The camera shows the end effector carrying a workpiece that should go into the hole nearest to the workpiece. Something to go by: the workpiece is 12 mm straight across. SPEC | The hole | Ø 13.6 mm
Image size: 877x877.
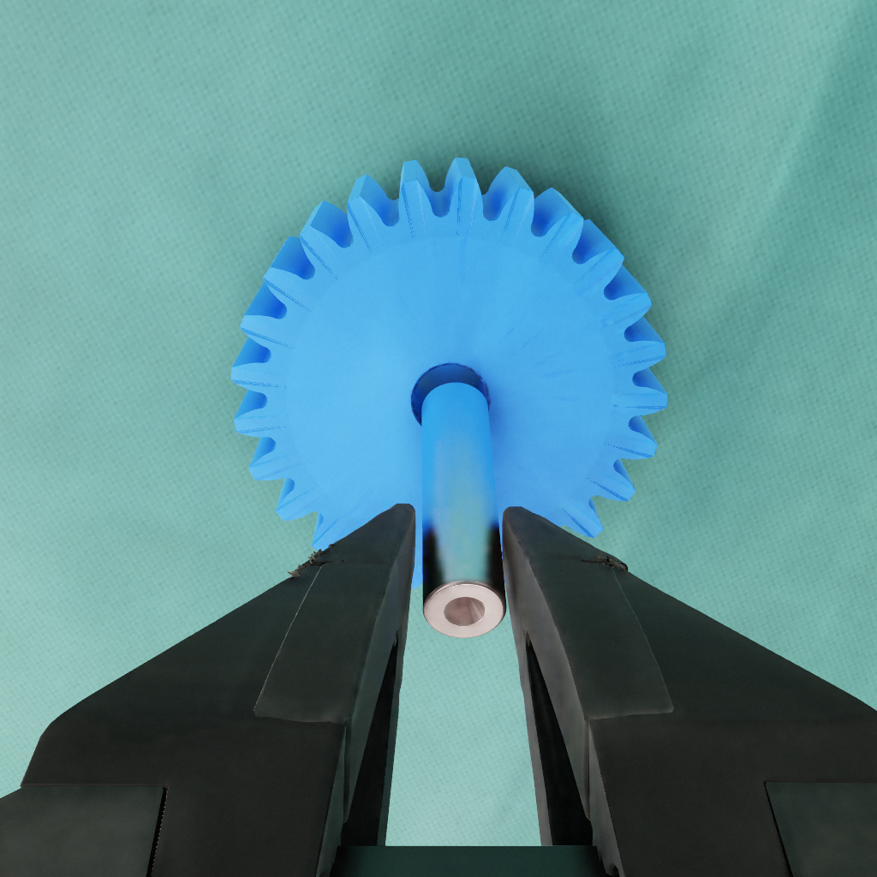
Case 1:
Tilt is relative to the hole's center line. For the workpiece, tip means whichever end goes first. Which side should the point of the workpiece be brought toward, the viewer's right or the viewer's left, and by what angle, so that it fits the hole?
The viewer's left, 2.0°
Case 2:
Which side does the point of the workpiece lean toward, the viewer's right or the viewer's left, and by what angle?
The viewer's right, 2.0°
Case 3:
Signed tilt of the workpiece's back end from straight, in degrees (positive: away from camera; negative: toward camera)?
+15.4°
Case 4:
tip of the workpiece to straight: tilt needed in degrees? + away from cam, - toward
+15.4°
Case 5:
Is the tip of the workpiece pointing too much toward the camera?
Yes
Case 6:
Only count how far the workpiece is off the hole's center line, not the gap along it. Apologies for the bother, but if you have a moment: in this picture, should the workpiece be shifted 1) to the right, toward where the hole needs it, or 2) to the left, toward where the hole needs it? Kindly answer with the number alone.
2
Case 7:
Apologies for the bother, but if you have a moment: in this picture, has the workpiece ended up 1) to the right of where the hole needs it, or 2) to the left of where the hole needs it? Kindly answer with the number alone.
1
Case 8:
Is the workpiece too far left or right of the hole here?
right
